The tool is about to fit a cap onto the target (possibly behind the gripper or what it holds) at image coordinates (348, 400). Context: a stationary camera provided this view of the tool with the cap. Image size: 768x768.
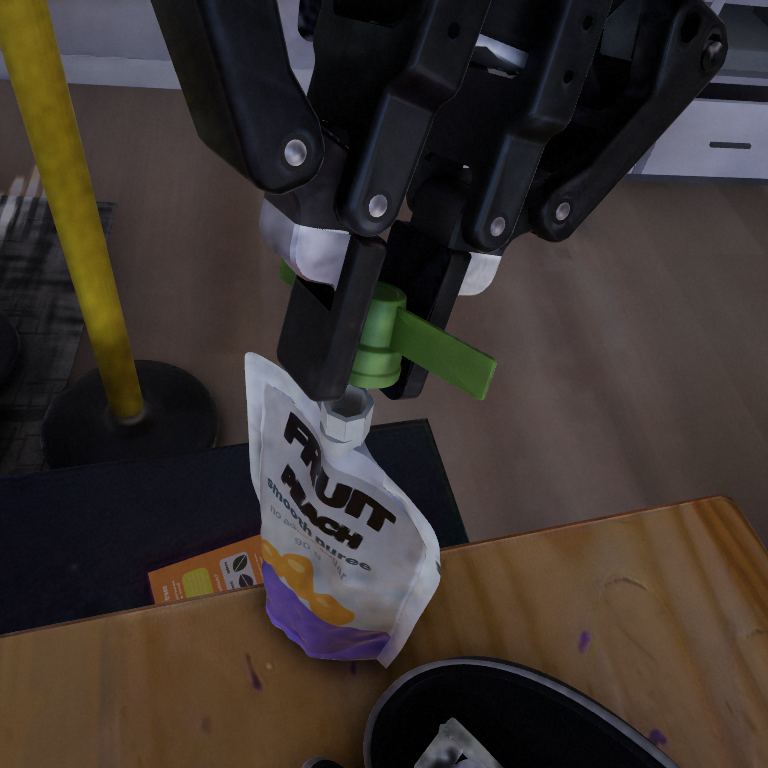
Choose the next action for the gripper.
Tilt the cap's top 3.6° to the left and 24.5° nearer to the camera, pivoting on its leading end. Move the cap 2 mm to the left and 2 mm nearer to the camera. Then push it straight on.

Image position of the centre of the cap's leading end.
(360, 370)

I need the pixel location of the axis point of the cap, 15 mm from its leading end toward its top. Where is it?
(373, 310)

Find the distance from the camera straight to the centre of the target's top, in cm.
15.6 cm

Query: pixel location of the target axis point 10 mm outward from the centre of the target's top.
(351, 374)

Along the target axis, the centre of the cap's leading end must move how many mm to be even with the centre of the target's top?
9 mm

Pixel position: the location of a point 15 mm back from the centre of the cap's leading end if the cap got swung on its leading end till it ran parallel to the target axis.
(366, 325)

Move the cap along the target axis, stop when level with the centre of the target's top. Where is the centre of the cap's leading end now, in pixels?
(356, 394)

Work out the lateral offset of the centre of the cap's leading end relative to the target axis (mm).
3
